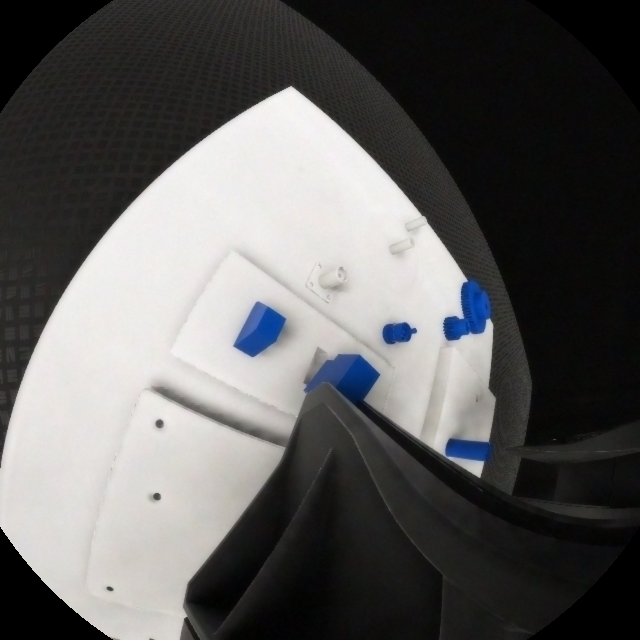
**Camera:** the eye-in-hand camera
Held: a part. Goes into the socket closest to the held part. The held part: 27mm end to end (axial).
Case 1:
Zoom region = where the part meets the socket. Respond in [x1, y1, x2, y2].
[270, 320, 400, 450]
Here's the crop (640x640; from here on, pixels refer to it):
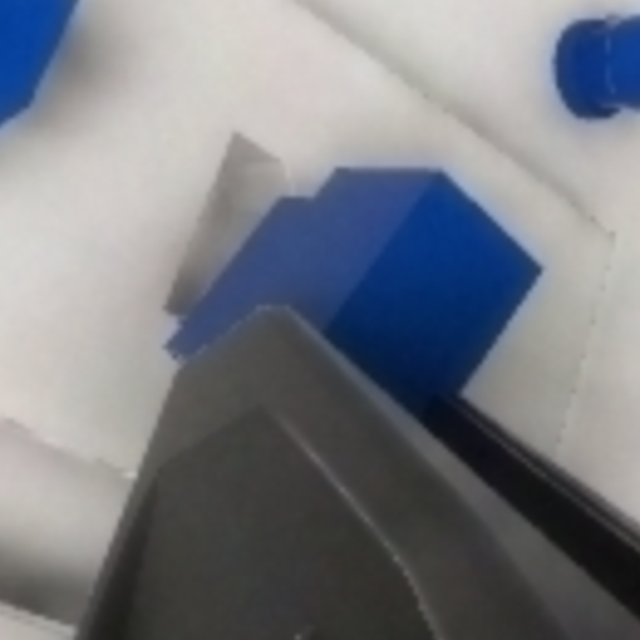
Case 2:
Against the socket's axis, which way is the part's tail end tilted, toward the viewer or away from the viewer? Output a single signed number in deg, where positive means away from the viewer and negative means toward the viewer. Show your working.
Leading end at (257, 300)
20 mm back along its center line: (365, 327)
If it were straight, that would be at (417, 309)
The difference has a component of 45.7 px toward the viewer
At about 9.81 px/mm, that's 45.7 / 9.81 = 4.7 mm
Its tail end leans asin(4.7 / 20) = 14° that way, so its leading end points away from the viewer
Final answer: -14
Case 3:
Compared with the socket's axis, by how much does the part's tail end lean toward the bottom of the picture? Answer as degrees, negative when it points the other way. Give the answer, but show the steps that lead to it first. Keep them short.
Leading end at (257, 300)
20 mm back along its center line: (365, 327)
If it were straight, that would be at (417, 309)
The difference has a component of 17.9 px toward the bottom of the picture
At about 13.33 px/mm, that's 17.9 / 13.33 = 1.3 mm
Its tail end leans asin(1.3 / 20) = 4° that way, so its leading end points toward the top of the picture
Final answer: +4
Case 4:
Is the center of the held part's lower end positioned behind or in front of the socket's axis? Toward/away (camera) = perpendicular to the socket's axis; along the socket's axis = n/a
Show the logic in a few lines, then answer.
Leading end at (257, 300), socket at (240, 241)
Gap along the axis ≈ 9.3 mm
Pushed straight in, it lands at (196, 295)
Its miss has a component of 41.1 px toward the viewer
Scale that way ≈ 8.65 px/mm
Offset = 41.1 / 8.65 = 4.8 mm
Final answer: In front
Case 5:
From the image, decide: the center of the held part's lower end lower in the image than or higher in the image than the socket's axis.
Lower
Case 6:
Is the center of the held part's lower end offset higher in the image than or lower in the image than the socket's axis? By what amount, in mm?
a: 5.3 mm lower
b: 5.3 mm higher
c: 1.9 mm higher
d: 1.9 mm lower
a
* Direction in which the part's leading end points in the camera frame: [-0.39, 0.11, 0.91]
